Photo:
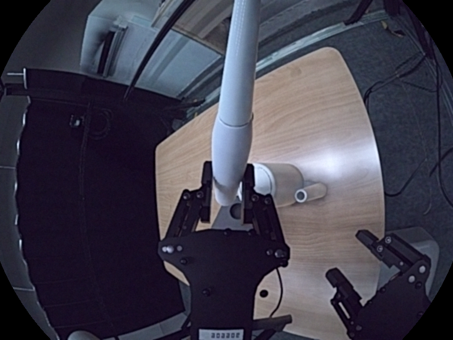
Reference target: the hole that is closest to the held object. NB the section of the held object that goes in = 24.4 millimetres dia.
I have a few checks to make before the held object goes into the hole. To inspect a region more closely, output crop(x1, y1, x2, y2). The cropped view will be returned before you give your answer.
crop(160, 150, 260, 250)
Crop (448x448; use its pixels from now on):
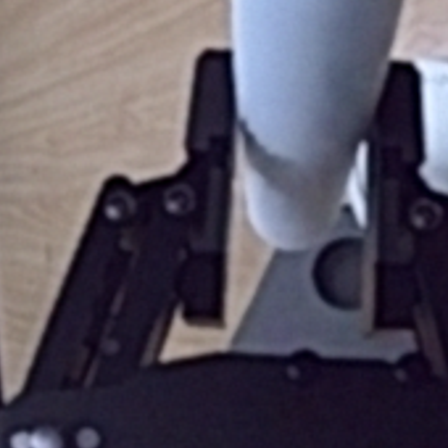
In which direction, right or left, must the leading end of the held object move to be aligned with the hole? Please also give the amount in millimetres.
Right, 6.3 mm
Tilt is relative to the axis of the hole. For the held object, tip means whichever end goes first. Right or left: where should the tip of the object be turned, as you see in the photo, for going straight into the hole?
right
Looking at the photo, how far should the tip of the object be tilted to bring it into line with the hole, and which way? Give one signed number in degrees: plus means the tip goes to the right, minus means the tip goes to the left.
11°
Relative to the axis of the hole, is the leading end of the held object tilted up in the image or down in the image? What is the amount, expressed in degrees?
Up, 1°
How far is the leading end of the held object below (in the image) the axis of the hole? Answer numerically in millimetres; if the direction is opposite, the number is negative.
-0.6
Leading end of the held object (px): (293, 208)
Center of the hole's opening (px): (349, 272)
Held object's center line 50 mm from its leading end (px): (300, 149)
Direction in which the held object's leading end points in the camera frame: [-0.03, 0.40, 0.92]
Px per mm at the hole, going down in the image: 2.5
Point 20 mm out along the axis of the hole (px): (344, 263)
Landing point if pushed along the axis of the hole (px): (333, 272)
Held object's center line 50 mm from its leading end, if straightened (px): (254, 146)
